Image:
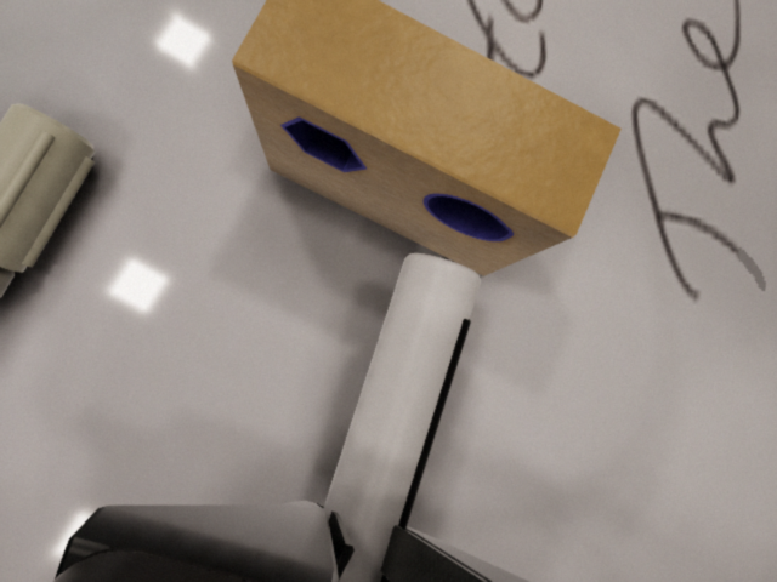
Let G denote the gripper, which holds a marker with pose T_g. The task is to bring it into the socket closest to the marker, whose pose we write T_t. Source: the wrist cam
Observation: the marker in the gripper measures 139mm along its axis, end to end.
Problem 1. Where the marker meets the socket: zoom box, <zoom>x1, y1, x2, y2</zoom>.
<zoom>150, 70, 590, 510</zoom>
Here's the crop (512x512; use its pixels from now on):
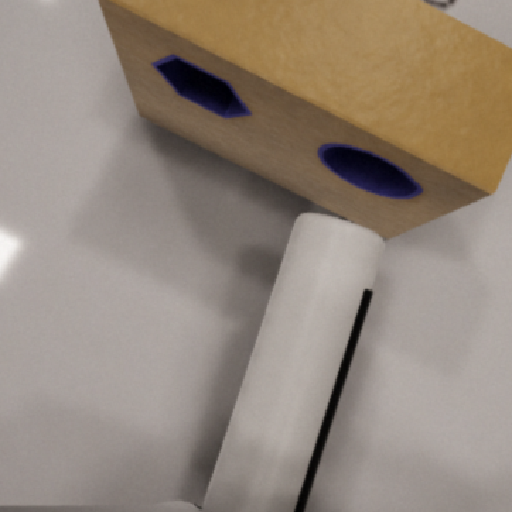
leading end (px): x=342, y=225
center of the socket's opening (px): x=369, y=173
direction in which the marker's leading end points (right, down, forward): [0.31, -0.95, 0.05]
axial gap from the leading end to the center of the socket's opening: 0.0119 m
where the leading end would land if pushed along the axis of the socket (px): x=368, y=169
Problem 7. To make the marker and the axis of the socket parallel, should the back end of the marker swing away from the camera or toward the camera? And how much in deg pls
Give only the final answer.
toward, 6°
